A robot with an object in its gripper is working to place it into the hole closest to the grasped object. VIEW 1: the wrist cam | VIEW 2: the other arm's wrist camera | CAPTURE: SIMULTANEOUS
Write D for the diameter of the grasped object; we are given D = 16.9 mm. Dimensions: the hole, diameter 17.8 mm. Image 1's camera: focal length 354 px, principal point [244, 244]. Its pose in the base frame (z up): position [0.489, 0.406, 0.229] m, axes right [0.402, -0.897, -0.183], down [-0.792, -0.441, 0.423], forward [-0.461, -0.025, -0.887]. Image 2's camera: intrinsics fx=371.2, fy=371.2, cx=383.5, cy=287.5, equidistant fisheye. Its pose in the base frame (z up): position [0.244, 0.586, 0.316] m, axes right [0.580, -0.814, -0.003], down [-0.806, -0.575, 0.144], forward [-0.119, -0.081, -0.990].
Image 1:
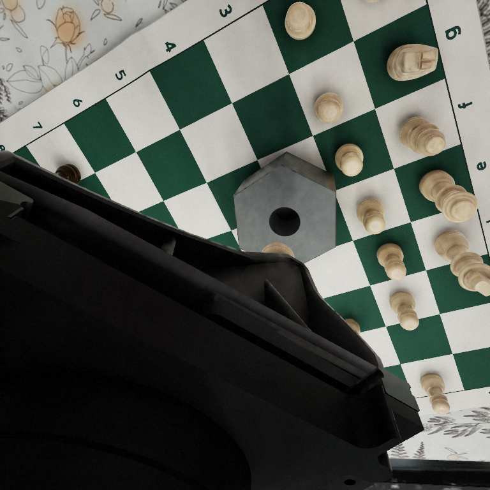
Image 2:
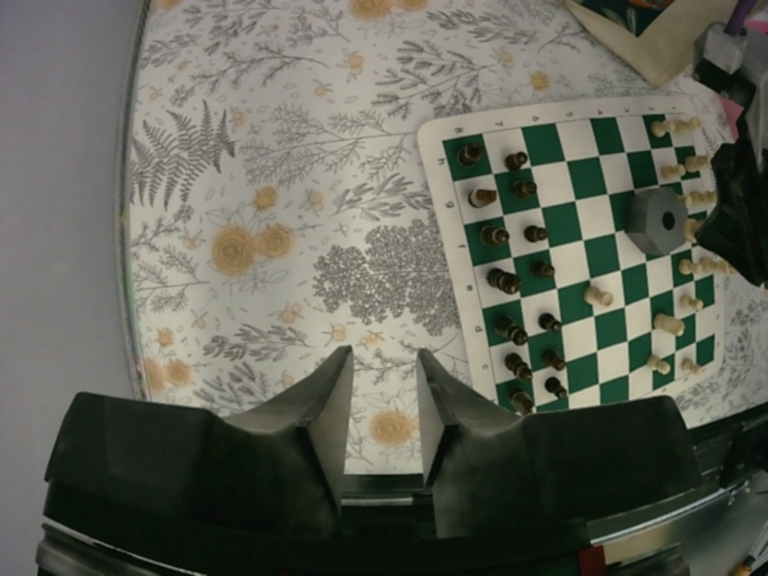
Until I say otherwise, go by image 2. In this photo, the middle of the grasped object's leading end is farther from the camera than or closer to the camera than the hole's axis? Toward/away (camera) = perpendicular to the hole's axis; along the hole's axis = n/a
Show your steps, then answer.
Image 2: leading end at [688, 229], hole at [668, 220]
Image 1: leading end at [277, 257], hole at [284, 222]
Let g be the gap along the axis, d the offset away from image 2's camera, and s the offset downward in image 2
s ≈ 7.1 mm
In image 2 it looks 18.5 mm out along the axis: 0.69 g + 0.72 d - 0.01 s = 18.5
In image 1 it looks 0.5 mm across the axis (right is positive): 0.91 d + 0.42 s = 0.5
Solving: g = 29.8 mm, d = -2.7 mm
So: Closer
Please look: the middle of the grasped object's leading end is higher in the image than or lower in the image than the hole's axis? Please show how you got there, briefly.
Leading end at [688, 229], hole at [668, 220]
Gap along the axis ≈ 29.7 mm
Pushed straight in, it lands at [667, 228]
Its miss has a component of 7.7 px down in the image
Scale that way ≈ 1.08 px/mm
Offset = 7.7 / 1.08 = 7.1 mm
So: Lower
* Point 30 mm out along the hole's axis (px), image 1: [279, 244]
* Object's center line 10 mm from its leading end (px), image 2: [695, 229]
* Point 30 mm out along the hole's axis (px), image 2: [690, 220]
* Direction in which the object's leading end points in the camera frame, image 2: [0.01, -0.16, 0.99]
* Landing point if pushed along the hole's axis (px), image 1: [282, 234]
